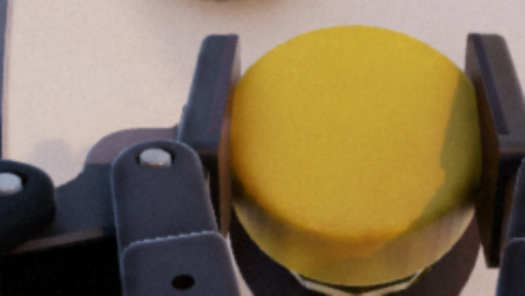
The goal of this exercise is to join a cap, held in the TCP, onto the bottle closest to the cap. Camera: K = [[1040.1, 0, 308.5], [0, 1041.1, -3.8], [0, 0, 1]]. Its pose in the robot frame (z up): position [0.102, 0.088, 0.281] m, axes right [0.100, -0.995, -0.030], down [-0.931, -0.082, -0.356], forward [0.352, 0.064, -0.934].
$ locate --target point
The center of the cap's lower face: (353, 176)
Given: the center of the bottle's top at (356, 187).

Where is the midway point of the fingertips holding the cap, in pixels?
(351, 80)
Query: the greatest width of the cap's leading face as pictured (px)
248 px
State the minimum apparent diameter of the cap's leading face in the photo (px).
208 px
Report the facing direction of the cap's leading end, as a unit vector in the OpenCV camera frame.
[0.00, 0.69, 0.72]
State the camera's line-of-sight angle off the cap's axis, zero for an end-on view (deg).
34 degrees
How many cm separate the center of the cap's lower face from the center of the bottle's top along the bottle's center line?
Hard to tell when looking along the axis: roughly 0.00 to 1.50 cm. A side view would help.
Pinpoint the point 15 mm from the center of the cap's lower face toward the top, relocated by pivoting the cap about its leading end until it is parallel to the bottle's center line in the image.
(353, 157)
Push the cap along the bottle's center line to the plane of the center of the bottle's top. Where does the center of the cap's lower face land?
(352, 185)
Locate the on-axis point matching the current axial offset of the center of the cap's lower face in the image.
(357, 178)
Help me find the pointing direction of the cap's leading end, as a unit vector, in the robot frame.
[-0.39, -0.02, -0.92]
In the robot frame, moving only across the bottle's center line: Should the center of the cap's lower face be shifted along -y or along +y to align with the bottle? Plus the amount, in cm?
-y, 0.07 cm
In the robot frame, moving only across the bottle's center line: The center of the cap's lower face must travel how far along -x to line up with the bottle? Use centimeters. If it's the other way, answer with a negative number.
+0.03
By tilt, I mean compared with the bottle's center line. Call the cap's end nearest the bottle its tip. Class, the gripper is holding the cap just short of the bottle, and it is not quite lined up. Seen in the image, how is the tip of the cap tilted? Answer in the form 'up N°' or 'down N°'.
down 23°
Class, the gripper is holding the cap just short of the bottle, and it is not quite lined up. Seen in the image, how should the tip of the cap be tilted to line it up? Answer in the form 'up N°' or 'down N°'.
up 23°
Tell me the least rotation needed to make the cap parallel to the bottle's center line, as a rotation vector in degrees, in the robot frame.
[1, -23, 0]
